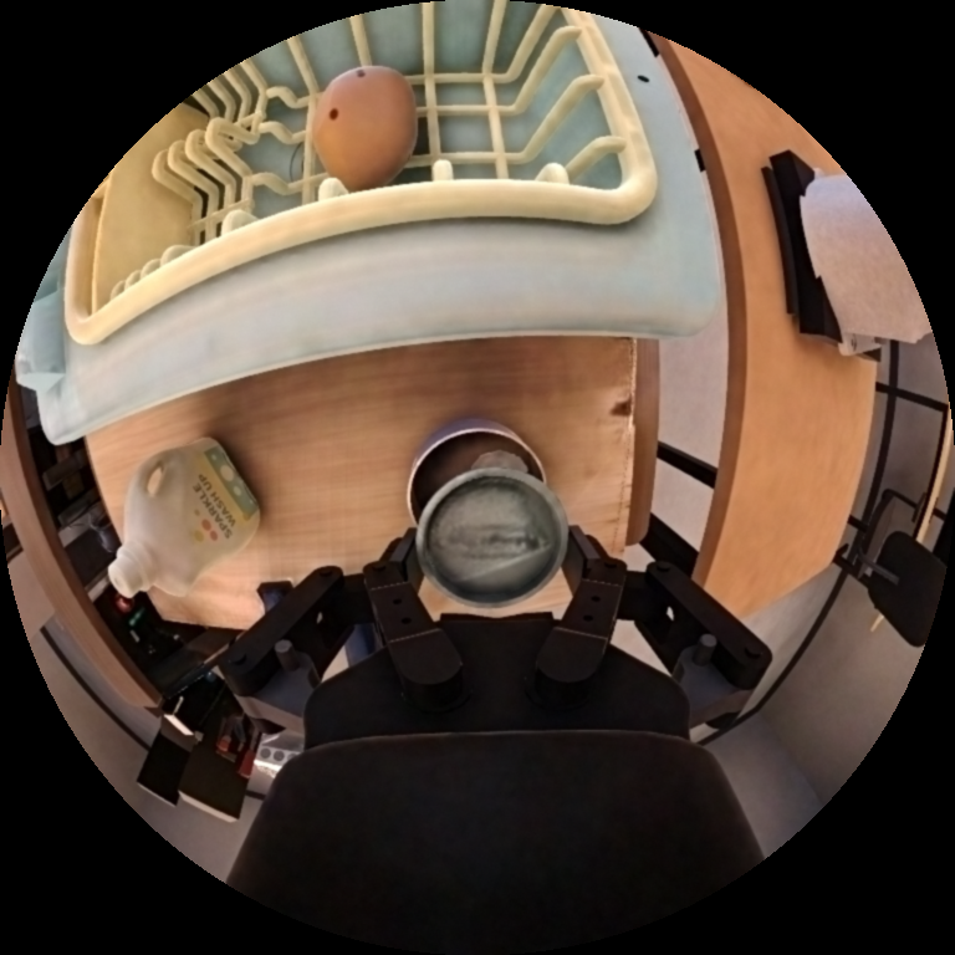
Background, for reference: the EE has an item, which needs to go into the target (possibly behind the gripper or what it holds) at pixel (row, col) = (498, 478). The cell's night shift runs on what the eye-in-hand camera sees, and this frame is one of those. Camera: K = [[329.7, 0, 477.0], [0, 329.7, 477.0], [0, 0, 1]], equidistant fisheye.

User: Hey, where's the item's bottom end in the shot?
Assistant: [492, 537]

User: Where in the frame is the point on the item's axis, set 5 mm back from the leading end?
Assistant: [493, 541]

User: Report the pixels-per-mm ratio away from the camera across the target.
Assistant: 2.1

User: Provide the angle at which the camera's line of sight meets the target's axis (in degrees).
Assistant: 25°

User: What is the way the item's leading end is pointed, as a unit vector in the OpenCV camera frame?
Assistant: [-0.08, -0.22, 0.97]

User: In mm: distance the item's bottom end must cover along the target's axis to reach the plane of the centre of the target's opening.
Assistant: 6 mm

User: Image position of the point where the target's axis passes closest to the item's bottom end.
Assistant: [480, 504]

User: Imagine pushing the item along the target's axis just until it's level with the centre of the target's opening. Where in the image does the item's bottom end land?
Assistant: [490, 530]

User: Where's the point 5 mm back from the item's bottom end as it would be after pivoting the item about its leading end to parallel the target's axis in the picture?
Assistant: [493, 543]

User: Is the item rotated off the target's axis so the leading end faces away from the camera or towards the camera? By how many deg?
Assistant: away, 8°

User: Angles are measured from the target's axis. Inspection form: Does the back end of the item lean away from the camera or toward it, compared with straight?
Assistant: The back end leans 8° toward the camera.

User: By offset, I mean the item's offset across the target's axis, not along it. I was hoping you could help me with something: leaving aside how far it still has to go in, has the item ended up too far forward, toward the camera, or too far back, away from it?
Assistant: back

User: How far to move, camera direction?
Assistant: 17 mm toward the camera.

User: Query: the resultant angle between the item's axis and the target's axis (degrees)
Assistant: 8°
